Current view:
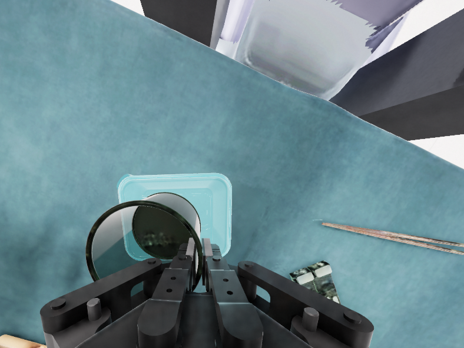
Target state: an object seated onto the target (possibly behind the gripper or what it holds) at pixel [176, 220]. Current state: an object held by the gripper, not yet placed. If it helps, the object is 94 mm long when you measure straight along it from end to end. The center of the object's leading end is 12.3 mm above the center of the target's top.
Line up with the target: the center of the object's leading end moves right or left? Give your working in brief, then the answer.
Leading end at (166, 226), target at (176, 220)
Gap along the axis ≈ 12.3 mm
Pushed straight on, it lands at (167, 223)
Its miss has a component of 7.5 px left
Scale that way ≈ 0.78 px/mm
Offset = 7.5 / 0.78 = 9.6 mm
Final answer: right

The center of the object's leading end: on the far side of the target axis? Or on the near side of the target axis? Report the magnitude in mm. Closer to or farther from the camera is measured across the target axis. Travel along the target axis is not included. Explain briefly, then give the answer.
Leading end at (166, 226), target at (176, 220)
Gap along the axis ≈ 12.3 mm
Pushed straight on, it lands at (167, 223)
Its miss has a component of 5.6 px to the far side
Scale that way ≈ 0.74 px/mm
Offset = 5.6 / 0.74 = 7.6 mm
Final answer: far side, 7.6 mm

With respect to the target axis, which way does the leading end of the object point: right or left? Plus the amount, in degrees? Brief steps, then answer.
Leading end at (166, 226)
50 mm back along its center line: (156, 240)
If it were straight, that would be at (159, 242)
The difference has a component of 3.6 px left
At about 1.04 px/mm, that's 3.6 / 1.04 = 3.5 mm
Its back end leans asin(3.5 / 50) = 4° that way, so its leading end points right
Final answer: right, 4°

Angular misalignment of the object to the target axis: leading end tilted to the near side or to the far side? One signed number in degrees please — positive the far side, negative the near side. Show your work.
If it were straight, the object would be seen about 20° from end-on
It's seen about 19° from end-on
Its back end leans 20 - 19 = 1° to the near side, so its leading end points to the far side
Final answer: +1

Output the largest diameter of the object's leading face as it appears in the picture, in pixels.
69 px

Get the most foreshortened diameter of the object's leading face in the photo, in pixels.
66 px

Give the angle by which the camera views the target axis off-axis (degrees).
17°
